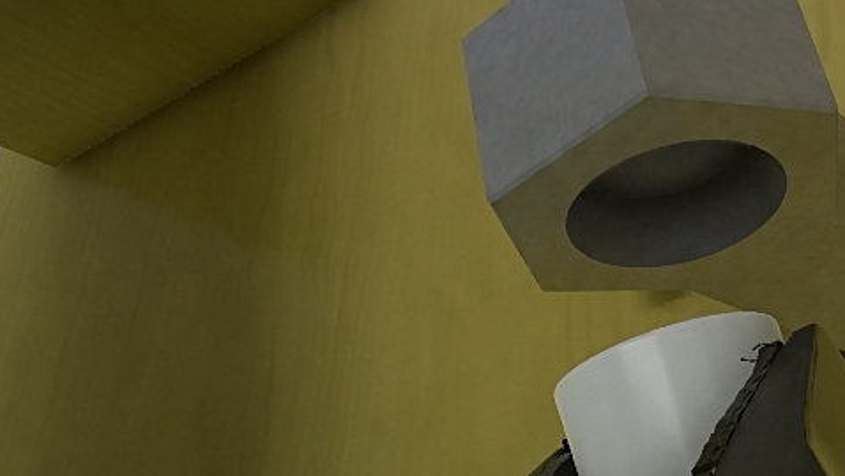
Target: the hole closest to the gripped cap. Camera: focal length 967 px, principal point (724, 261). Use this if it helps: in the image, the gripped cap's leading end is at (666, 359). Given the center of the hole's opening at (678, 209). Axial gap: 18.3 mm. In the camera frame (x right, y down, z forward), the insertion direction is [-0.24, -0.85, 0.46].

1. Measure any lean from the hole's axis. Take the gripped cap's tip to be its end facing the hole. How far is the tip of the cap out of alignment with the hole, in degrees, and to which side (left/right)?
4 degrees, left
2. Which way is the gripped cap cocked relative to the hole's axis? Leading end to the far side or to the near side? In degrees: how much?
8° to the near side
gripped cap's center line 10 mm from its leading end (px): (695, 446)
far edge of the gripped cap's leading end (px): (674, 384)
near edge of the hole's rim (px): (665, 145)
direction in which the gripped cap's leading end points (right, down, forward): [-0.32, -0.89, 0.33]
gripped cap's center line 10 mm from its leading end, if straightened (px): (687, 445)
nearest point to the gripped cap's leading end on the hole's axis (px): (715, 348)
